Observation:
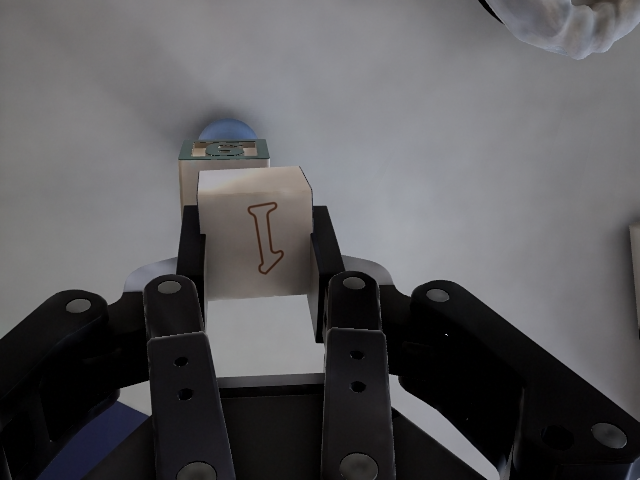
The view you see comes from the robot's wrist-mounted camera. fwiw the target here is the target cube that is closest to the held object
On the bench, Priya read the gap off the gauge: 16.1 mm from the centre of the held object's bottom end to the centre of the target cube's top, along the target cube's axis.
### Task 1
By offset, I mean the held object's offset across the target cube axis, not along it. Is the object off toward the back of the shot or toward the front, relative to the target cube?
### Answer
Toward the front
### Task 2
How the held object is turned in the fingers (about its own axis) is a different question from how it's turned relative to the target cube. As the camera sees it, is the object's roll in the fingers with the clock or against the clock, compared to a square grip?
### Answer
against the clock
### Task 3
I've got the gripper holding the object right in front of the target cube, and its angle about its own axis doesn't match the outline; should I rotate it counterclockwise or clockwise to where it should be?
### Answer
Rotate it 2.1° clockwise.
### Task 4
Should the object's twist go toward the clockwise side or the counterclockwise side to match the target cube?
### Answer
clockwise
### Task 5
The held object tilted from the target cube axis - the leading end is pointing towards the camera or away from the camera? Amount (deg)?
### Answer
0.8° away
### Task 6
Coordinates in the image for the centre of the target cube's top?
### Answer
(225, 203)
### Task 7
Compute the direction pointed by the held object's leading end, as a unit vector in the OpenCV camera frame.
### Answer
[-0.13, -0.32, 0.94]
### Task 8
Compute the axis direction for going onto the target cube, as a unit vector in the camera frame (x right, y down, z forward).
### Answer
[-0.12, -0.34, 0.93]
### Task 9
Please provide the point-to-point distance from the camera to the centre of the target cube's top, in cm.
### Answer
22.5 cm
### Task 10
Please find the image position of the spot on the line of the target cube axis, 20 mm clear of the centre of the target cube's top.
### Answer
(224, 222)
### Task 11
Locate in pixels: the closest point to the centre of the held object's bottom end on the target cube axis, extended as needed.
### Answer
(224, 218)
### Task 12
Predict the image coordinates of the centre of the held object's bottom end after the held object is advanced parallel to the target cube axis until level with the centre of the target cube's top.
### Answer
(251, 200)
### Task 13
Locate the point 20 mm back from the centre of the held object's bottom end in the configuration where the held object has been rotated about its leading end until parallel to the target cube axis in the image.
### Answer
(254, 236)
